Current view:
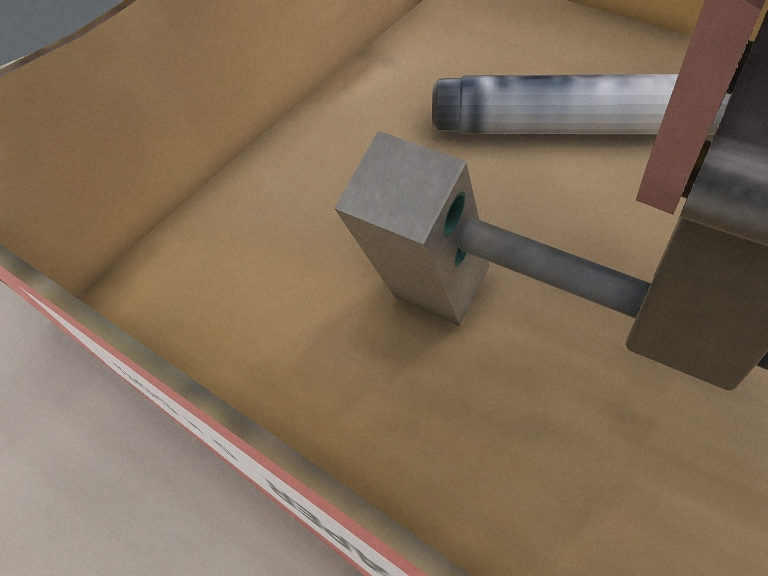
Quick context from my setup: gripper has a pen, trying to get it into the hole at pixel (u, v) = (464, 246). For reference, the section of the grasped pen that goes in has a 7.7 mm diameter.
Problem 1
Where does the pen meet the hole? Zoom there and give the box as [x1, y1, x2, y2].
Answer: [390, 130, 590, 330]
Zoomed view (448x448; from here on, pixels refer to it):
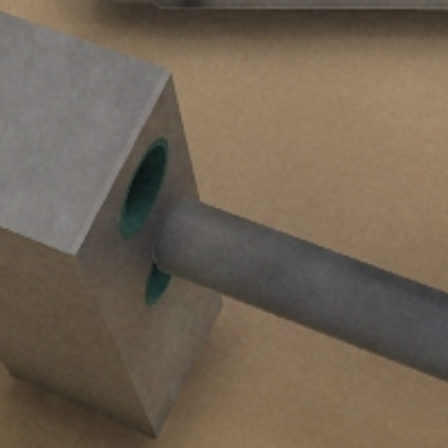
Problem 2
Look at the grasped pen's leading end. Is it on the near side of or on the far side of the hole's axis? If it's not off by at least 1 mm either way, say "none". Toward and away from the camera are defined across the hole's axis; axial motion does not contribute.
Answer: near side
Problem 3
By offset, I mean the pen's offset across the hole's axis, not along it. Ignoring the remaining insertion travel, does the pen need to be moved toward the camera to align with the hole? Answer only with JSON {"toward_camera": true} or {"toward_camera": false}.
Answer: {"toward_camera": false}
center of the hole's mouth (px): (166, 261)
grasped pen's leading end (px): (166, 231)
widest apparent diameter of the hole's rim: 82 px
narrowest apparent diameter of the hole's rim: 22 px
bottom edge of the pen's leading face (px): (151, 267)
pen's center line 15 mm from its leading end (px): (308, 285)
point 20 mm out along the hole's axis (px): (348, 333)
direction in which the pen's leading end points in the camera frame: [-0.86, -0.37, 0.34]
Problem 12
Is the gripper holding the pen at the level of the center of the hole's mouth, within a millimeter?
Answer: yes
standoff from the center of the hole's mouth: 0.5 mm
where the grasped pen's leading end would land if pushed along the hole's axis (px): (161, 229)
